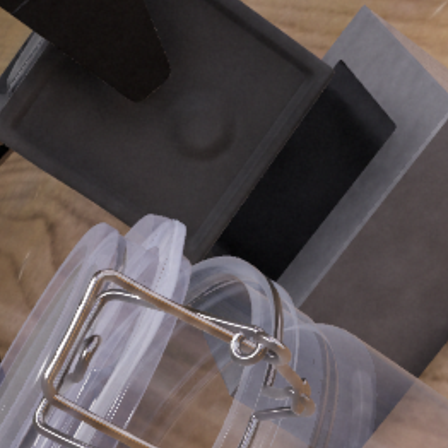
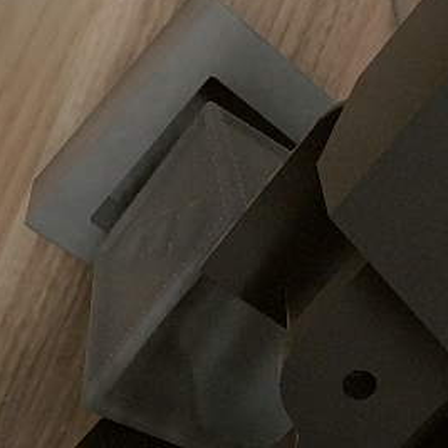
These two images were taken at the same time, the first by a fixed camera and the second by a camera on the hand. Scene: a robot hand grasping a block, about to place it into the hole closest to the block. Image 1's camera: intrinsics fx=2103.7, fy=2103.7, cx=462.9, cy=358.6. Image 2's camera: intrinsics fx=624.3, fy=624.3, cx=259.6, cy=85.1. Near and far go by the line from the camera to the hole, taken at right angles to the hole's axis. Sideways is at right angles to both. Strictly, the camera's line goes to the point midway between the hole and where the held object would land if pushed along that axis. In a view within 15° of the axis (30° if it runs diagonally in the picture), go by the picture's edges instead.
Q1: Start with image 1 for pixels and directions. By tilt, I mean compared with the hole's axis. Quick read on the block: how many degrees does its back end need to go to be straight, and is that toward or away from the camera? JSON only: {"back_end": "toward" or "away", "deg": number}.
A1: {"back_end": "toward", "deg": 8}
